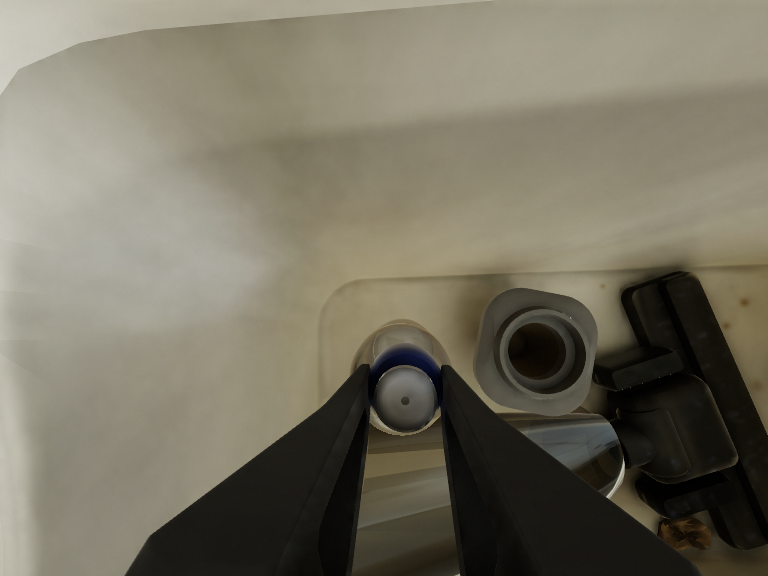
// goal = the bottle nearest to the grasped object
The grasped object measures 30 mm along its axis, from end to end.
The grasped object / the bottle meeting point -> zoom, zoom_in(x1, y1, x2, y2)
zoom_in(300, 280, 480, 460)
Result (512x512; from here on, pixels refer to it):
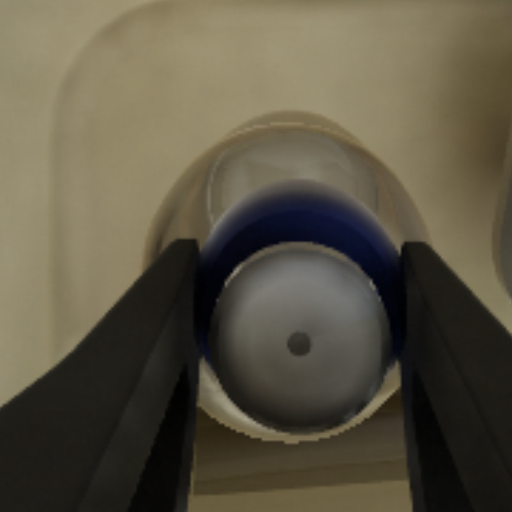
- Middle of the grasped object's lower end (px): (299, 278)
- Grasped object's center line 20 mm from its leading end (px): (299, 317)
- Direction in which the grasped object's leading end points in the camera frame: [0.07, 0.07, 1.00]
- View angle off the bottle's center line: 16°
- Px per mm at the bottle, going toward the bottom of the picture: 7.5
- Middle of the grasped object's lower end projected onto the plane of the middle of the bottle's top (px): (298, 271)

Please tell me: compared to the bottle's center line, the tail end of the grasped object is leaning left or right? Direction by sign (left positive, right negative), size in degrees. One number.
0

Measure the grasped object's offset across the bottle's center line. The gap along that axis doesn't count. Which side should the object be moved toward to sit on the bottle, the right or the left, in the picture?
left

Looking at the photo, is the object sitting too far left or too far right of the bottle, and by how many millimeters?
Too far right, 1.9 mm

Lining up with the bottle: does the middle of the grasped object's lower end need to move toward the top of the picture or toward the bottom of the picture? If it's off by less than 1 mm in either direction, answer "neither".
Down
